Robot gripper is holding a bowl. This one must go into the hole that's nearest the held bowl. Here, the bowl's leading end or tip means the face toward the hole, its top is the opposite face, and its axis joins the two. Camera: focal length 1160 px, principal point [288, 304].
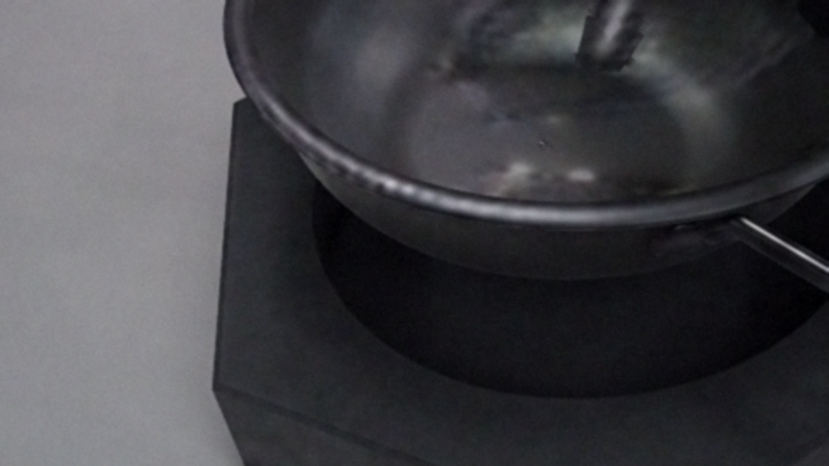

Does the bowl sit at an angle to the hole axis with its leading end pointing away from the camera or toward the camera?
toward
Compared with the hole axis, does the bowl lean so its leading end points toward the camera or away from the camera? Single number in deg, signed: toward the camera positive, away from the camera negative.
3
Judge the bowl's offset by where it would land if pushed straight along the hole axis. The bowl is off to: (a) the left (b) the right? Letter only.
a
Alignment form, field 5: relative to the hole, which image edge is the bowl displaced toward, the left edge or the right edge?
Left edge
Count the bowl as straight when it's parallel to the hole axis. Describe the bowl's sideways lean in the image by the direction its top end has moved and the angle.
Right, 6°
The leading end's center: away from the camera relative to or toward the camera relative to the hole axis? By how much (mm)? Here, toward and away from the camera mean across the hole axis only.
3 mm away
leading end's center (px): [546, 147]
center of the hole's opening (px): [573, 180]
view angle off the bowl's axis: 51°
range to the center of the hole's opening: 19.7 cm
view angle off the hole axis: 46°
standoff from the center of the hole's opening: 5 mm
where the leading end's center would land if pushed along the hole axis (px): [547, 168]
